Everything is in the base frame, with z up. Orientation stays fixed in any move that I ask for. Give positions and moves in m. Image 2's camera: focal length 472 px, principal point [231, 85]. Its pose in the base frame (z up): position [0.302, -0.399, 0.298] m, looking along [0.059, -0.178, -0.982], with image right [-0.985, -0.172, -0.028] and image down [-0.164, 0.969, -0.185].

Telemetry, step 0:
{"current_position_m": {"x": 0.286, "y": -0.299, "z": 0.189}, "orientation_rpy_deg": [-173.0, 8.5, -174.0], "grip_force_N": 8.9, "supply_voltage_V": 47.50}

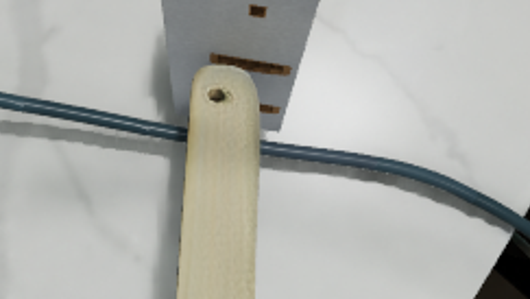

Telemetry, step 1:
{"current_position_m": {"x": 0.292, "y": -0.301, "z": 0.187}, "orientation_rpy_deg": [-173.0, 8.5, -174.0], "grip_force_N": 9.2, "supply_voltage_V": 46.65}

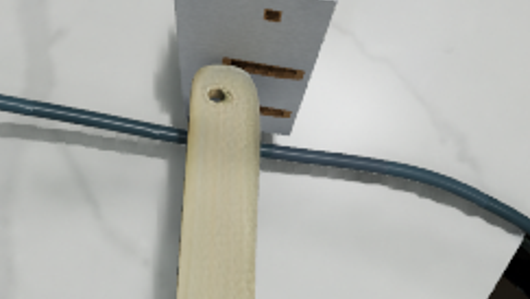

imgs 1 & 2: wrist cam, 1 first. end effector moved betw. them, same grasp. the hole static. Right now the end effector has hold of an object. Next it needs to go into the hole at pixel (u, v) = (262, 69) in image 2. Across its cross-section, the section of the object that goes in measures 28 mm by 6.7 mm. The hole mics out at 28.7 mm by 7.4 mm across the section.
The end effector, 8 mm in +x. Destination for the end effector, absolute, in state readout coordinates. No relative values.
{"x": 0.300, "y": -0.301, "z": 0.187}

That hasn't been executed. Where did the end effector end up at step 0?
{"x": 0.286, "y": -0.299, "z": 0.189}

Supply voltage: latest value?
46.65 V
